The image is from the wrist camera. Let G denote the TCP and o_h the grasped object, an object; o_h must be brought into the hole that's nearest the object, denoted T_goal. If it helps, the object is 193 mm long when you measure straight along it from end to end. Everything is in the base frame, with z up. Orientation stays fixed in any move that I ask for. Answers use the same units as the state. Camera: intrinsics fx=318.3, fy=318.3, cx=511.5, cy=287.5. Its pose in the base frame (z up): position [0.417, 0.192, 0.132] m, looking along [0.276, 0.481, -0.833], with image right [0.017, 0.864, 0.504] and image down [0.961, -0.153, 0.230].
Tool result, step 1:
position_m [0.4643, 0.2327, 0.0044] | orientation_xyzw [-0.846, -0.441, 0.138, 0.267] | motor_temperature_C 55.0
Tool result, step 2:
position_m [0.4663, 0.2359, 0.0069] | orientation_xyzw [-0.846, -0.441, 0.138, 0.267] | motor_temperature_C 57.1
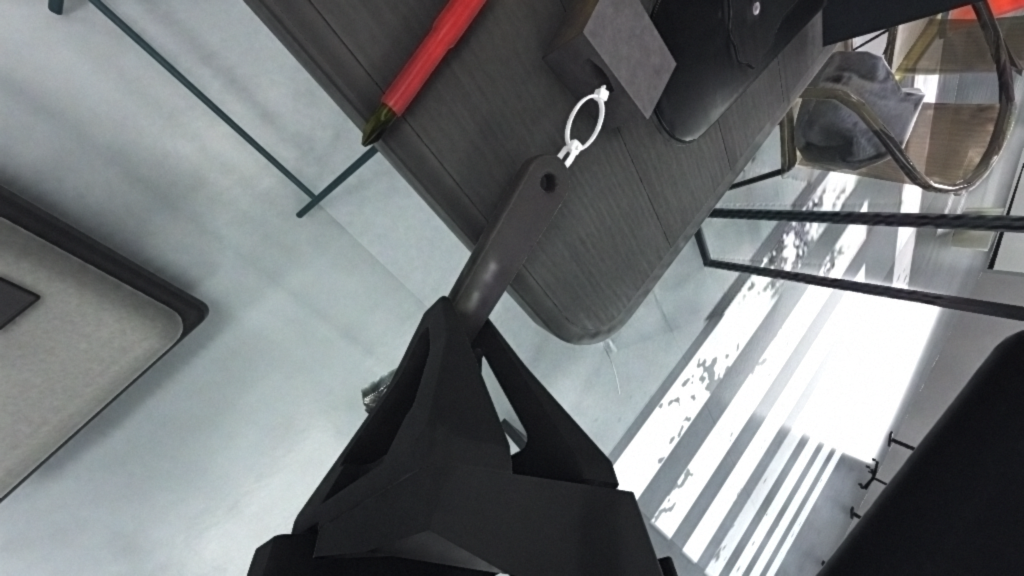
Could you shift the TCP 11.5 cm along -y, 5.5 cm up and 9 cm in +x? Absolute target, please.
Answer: [0.5563, 0.1209, 0.0619]
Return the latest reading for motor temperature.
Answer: 57.1 C
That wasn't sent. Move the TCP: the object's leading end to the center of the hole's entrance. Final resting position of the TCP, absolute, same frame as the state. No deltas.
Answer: [0.4618, 0.2342, 0.0044]
